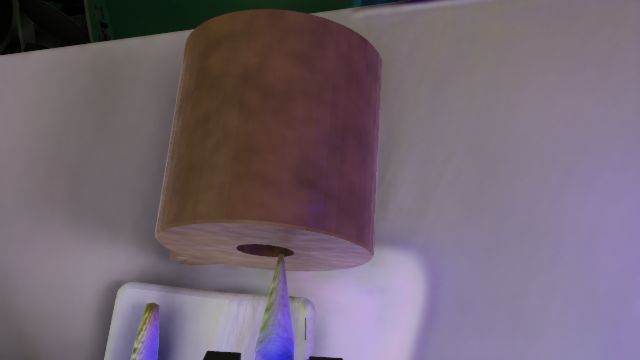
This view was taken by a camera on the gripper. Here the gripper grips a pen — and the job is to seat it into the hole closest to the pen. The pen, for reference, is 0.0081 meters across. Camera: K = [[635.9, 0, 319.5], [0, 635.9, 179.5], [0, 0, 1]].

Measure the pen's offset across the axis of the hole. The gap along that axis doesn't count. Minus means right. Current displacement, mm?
-4 mm

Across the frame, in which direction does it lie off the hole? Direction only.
right

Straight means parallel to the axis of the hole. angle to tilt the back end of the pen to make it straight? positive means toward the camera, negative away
-16°
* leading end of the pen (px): (281, 255)
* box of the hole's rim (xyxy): [236, 244, 294, 257]
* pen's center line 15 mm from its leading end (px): (277, 318)
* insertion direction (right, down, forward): [0.07, -0.95, 0.31]
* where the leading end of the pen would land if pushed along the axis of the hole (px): (281, 251)
